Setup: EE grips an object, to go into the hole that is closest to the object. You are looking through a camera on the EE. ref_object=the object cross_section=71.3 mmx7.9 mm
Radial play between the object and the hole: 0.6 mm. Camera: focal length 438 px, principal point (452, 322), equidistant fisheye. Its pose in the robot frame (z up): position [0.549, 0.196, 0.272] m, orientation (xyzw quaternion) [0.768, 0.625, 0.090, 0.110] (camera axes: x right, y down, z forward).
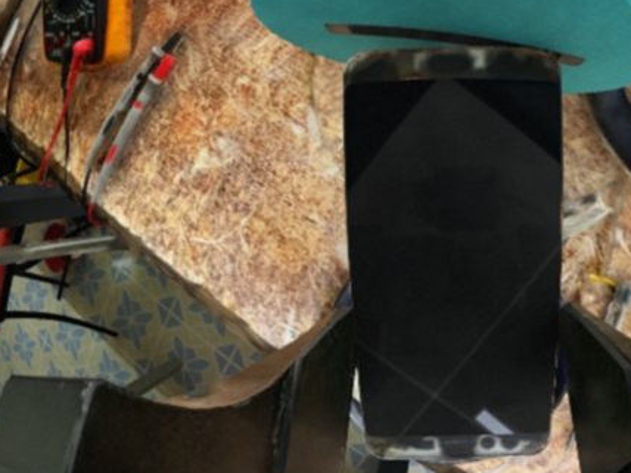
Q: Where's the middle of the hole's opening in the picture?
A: (453, 38)

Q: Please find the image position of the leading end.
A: (452, 48)

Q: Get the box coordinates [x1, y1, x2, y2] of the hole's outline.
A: [347, 25, 561, 60]

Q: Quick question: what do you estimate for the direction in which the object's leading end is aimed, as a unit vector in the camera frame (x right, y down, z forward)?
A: [-0.02, -0.96, -0.28]

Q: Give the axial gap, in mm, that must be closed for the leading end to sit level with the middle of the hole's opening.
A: 5 mm

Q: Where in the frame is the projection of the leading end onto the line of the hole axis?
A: (451, 50)

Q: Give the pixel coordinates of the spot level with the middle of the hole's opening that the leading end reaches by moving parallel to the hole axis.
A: (454, 36)

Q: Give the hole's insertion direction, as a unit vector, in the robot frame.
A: [-0.94, 0.35, 0.00]

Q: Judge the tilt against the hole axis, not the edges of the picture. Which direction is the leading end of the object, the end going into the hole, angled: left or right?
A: left

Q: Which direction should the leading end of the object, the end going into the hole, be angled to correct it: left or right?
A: right

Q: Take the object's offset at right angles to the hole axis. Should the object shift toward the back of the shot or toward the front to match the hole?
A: Toward the back

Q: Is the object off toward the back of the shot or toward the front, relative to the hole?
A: Toward the front

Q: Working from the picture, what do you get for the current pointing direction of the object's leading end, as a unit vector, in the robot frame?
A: [-0.98, 0.19, 0.00]

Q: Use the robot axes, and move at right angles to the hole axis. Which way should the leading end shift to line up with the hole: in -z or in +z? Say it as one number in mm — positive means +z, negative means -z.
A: -3
